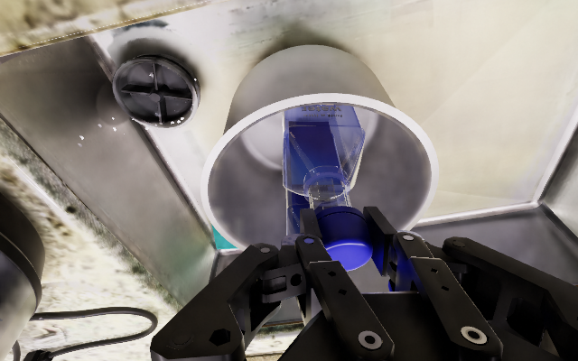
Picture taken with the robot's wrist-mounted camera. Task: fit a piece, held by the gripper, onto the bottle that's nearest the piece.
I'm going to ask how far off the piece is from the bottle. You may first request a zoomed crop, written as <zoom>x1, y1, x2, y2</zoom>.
<zoom>280, 160, 390, 270</zoom>
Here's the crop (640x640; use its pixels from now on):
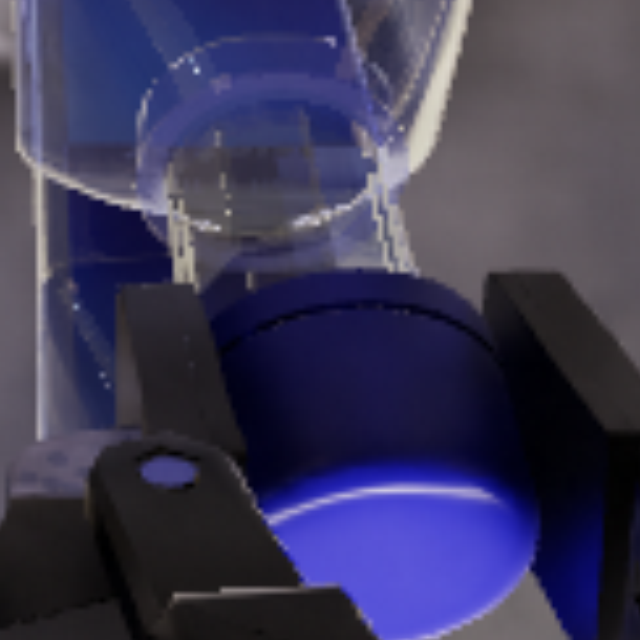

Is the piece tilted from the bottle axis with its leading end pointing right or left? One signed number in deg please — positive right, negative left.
0

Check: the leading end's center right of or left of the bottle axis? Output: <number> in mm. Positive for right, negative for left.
2.8

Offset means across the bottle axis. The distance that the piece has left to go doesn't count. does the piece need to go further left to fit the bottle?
yes

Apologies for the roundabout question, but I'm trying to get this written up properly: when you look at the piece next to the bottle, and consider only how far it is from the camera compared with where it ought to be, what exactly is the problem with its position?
It's too close to the camera

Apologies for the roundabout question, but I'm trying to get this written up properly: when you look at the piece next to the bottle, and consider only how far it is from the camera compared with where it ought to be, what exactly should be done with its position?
Move it farther from the camera

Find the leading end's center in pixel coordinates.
(335, 376)

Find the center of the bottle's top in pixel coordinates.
(295, 313)

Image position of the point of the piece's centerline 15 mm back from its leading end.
(360, 503)

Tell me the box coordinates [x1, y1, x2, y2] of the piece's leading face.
[176, 268, 495, 472]

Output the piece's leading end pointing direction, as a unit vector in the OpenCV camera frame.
[-0.04, -0.67, 0.74]

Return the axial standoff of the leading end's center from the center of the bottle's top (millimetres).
14.7

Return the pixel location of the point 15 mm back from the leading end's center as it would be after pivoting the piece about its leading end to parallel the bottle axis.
(359, 502)

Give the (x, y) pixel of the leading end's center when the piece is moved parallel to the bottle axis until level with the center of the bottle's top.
(314, 269)
